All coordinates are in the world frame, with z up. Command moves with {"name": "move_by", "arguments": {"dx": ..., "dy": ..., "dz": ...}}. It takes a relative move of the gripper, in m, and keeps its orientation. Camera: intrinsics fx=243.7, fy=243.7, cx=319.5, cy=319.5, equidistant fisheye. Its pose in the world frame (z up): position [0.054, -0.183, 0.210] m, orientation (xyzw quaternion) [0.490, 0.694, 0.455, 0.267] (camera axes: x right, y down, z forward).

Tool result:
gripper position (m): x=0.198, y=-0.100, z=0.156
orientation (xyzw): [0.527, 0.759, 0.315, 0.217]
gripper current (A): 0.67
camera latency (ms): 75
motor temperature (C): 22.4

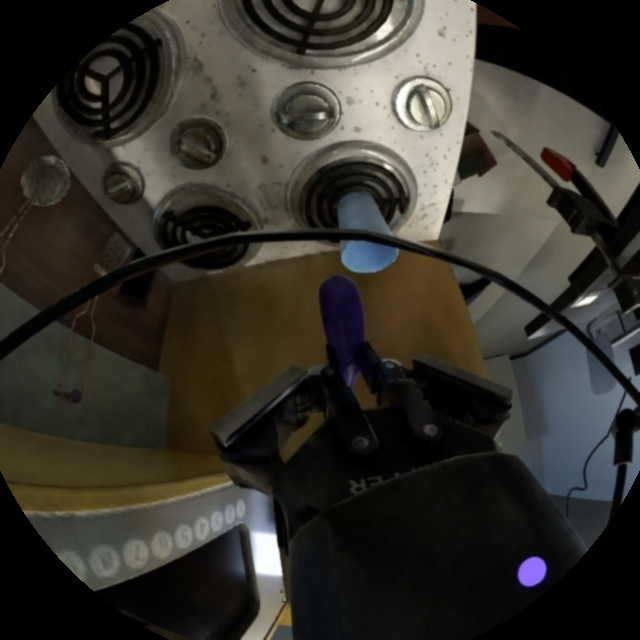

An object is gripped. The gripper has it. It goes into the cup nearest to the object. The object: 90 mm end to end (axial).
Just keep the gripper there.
{"name": "move_by", "arguments": {"dx": 0.000, "dy": 0.000, "dz": 0.000}}
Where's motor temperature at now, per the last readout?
22.4 C
